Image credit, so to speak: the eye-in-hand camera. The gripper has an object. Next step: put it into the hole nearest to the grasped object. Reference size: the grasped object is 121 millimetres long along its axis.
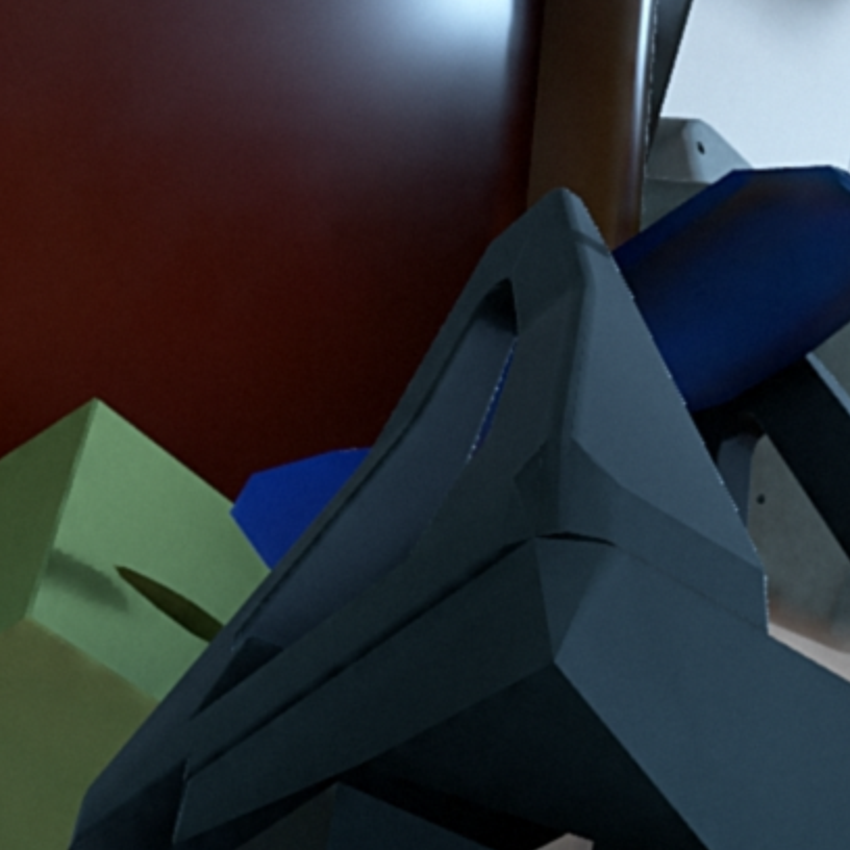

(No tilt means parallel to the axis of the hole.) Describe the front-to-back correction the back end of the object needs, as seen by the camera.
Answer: Leaning away from the camera
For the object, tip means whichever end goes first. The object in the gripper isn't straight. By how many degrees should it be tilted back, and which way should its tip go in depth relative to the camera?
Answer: 21°, tip toward the camera
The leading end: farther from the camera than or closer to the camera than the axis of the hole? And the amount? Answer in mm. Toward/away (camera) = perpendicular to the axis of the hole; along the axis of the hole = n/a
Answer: Closer, 8 mm
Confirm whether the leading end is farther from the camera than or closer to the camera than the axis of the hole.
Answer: Closer
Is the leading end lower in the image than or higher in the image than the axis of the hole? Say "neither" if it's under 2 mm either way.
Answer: neither
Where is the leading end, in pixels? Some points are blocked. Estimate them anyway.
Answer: (282, 565)
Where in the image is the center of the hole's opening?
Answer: (191, 617)
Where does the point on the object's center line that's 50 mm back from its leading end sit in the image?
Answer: (472, 449)
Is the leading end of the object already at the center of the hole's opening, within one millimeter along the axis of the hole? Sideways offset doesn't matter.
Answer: No
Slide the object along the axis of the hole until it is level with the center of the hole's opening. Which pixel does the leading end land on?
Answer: (162, 635)
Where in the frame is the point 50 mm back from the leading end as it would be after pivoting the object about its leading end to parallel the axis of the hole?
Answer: (538, 414)
